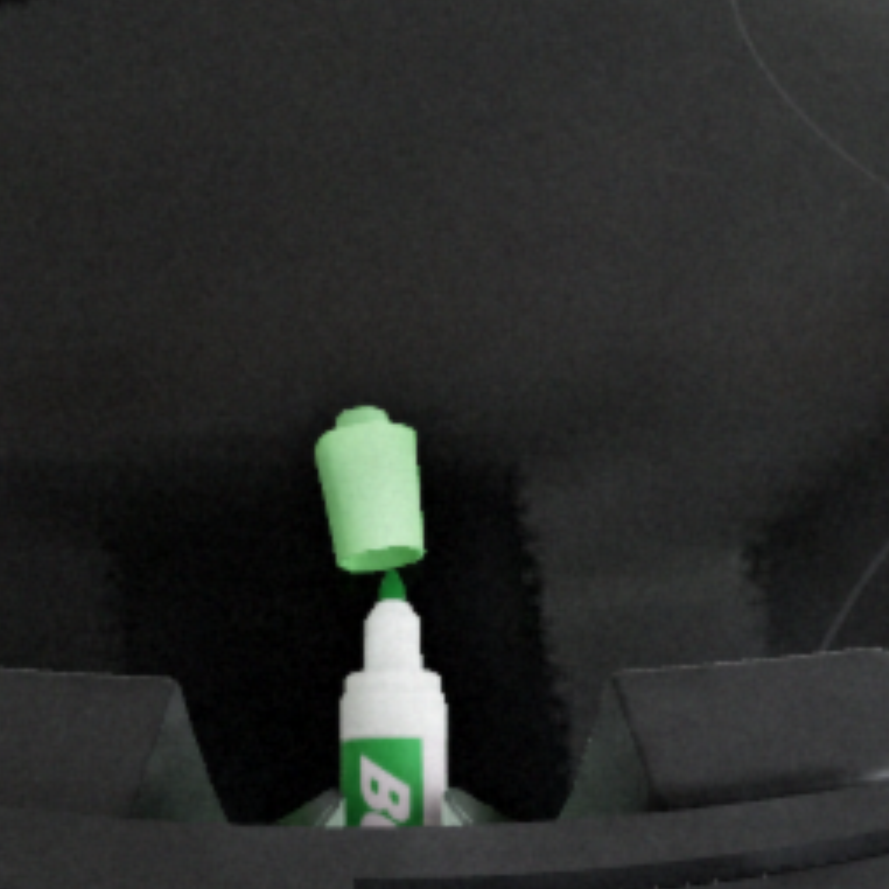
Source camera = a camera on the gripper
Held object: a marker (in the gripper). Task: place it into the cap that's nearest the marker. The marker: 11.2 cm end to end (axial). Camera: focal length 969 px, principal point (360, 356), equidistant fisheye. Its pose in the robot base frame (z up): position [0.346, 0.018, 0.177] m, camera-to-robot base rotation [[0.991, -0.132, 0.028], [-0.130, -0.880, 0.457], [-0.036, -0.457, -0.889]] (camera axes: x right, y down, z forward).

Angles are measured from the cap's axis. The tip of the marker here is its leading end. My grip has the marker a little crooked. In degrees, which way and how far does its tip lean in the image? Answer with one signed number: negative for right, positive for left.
-7°
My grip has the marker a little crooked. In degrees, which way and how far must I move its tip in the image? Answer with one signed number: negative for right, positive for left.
7°
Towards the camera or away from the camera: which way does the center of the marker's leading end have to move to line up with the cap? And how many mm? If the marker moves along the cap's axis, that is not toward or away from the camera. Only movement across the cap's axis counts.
Unclear from this view: probably between 3 mm towards and 8 mm away. I'd look again from closer, or from another side.
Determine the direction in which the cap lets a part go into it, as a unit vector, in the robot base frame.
[0.00, 1.00, 0.00]
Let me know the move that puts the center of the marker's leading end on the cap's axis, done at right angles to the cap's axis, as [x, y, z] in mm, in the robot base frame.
[-1.5, 0.0, -1.7]
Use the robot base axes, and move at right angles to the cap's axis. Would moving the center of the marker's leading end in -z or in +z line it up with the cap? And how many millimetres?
Can't tell exactly from this view: probably between 11 mm -z and 0 mm. I'd look again from closer, or from another side.
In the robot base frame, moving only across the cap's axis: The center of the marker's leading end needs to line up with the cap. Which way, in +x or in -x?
-x
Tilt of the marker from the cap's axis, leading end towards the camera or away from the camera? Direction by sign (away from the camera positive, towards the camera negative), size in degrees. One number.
+2
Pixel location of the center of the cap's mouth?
(381, 559)
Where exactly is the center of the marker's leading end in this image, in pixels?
(391, 571)
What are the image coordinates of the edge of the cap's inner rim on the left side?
(341, 564)
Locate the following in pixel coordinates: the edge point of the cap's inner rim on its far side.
(382, 569)
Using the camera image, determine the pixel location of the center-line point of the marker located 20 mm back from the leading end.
(392, 682)
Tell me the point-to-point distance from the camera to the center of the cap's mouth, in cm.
17.4 cm
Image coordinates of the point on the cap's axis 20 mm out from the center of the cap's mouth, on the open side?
(396, 668)
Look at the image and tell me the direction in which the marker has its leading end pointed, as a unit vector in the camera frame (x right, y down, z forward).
[0.00, -0.87, 0.49]
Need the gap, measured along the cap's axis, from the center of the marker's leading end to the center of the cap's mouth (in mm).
3
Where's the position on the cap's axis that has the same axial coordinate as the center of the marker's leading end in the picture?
(383, 574)
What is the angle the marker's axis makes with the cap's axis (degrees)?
8
